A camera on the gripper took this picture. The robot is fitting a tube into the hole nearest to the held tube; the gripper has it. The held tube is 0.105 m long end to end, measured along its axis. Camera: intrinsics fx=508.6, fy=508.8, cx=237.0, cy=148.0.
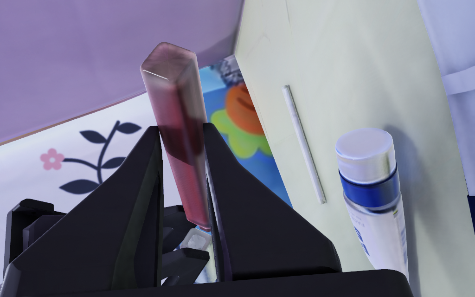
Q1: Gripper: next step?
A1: Move the tube 6.4 mm left and 5.5 mm towards the camera. Then guide it straight in.
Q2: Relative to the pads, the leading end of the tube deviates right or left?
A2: right
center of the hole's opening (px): (196, 242)
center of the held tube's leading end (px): (207, 224)
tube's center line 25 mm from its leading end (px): (200, 198)
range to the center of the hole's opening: 22.6 cm
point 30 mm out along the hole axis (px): (187, 212)
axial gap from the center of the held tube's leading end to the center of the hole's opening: 3.2 mm
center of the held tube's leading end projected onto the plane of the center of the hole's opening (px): (208, 227)
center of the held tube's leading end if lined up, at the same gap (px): (195, 239)
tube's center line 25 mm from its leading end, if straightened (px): (201, 198)
